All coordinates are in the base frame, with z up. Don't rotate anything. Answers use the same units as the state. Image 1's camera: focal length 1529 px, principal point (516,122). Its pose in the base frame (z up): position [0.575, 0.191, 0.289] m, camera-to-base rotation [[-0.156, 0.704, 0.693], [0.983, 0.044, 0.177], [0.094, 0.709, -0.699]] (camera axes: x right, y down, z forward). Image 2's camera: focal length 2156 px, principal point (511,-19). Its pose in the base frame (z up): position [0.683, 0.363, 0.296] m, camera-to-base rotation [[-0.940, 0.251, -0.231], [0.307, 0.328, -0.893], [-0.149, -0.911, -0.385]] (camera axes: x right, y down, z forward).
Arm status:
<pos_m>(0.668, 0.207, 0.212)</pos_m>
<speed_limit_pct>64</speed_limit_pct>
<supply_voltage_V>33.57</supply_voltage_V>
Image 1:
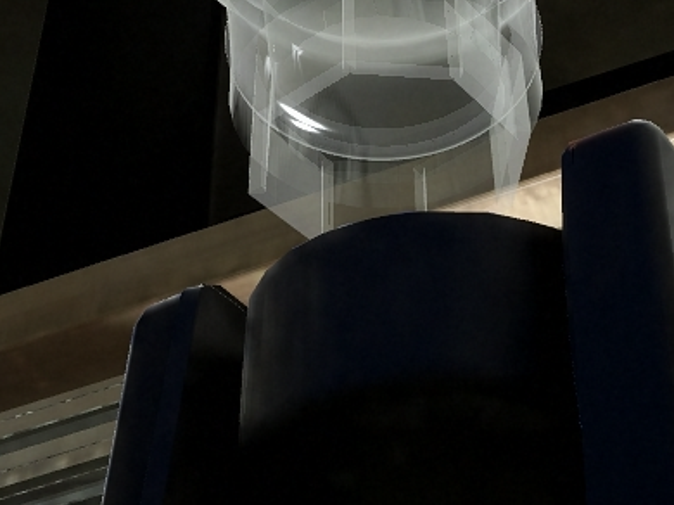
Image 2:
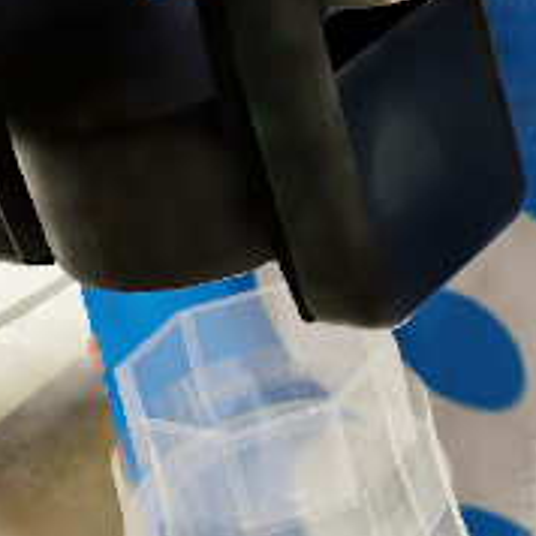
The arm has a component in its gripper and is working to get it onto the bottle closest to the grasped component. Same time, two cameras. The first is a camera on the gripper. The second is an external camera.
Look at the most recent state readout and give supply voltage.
33.57 V
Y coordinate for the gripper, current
0.207 m
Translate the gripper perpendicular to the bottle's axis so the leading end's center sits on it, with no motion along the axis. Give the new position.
(0.669, 0.203, 0.212)
